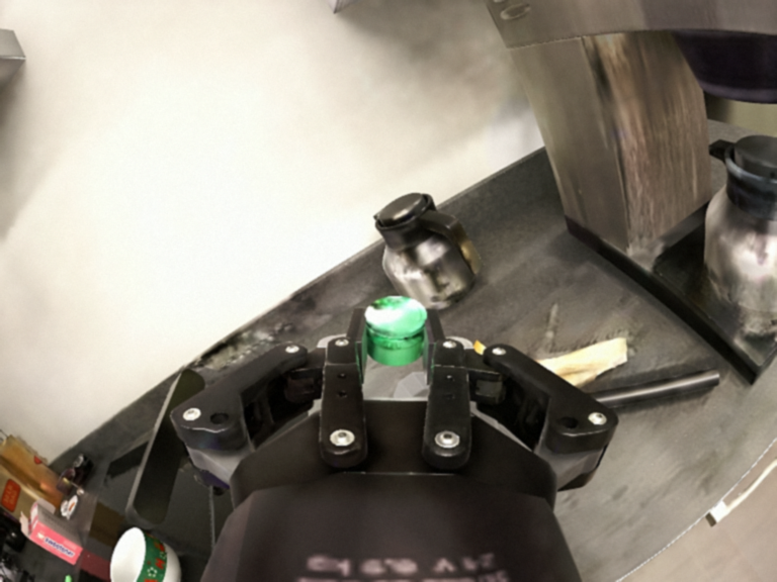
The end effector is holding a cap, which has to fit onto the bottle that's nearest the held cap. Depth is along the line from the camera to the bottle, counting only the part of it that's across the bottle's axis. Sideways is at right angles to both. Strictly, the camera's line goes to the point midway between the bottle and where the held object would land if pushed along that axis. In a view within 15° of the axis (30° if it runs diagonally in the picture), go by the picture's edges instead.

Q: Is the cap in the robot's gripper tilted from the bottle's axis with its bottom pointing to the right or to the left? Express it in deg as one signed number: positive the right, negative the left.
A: -25
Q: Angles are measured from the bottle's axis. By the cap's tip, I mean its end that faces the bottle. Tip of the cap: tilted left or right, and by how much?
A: Left by 25°
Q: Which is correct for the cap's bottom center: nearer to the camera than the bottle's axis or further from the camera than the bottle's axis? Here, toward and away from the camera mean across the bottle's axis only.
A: Further
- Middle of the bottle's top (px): (413, 389)
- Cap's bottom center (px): (395, 344)
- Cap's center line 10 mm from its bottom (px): (395, 329)
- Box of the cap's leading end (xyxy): [365, 325, 425, 366]
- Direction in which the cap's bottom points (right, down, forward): [0.01, 0.82, 0.57]
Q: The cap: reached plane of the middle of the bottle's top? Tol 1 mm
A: No
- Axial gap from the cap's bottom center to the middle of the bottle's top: 28 mm
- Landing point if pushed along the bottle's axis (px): (418, 376)
